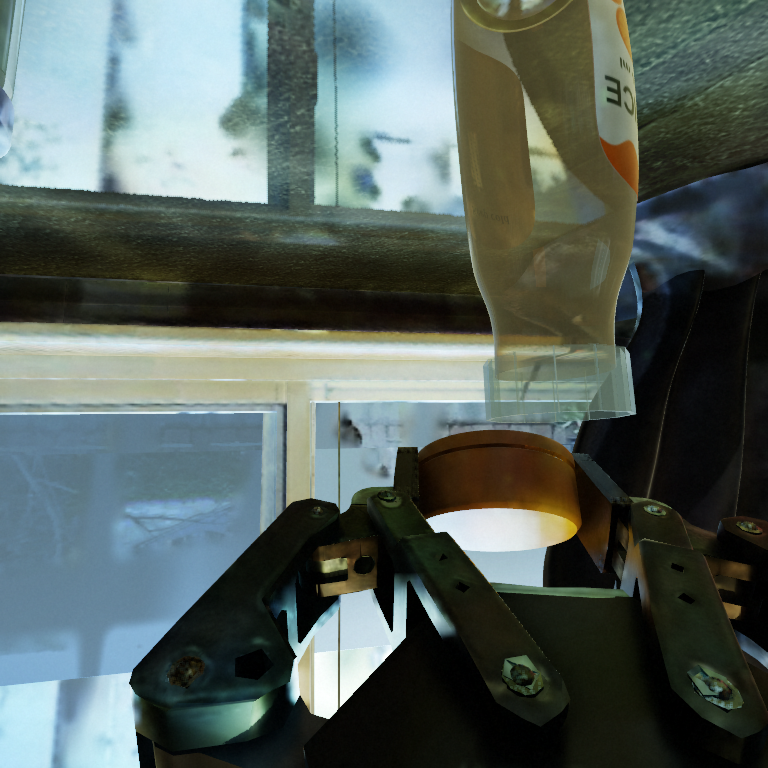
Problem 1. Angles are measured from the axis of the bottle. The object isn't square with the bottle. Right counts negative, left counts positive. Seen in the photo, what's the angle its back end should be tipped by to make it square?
2°
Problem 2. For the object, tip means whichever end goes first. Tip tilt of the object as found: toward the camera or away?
As found, the tip is tilted 25° away from the camera.
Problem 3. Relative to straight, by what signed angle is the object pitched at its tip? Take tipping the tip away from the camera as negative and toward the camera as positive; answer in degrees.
-25°
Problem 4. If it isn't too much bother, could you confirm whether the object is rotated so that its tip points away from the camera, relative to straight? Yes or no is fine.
Yes
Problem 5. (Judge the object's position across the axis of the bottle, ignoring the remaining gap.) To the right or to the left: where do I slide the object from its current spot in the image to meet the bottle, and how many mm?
To the right, 23 mm
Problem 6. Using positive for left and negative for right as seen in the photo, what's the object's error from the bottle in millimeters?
+23 mm
